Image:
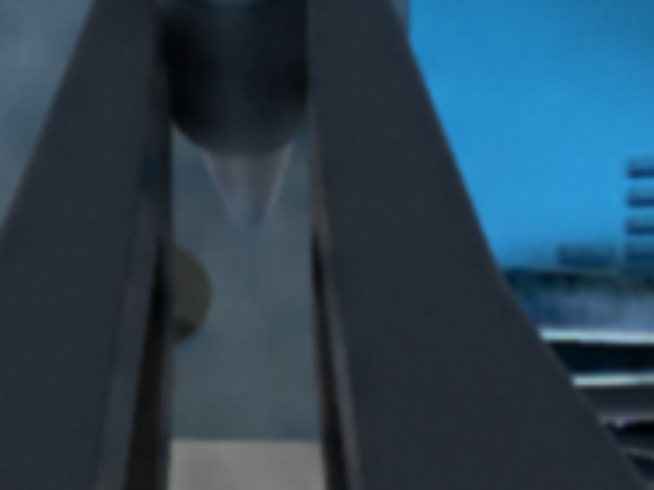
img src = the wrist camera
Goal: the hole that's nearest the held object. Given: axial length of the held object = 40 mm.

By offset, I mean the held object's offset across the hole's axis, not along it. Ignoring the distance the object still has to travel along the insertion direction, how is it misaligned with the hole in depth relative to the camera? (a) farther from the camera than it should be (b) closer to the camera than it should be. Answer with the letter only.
b

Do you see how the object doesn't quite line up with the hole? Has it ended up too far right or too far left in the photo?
It's ended up too far right.

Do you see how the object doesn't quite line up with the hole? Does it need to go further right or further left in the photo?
It needs to go further left.
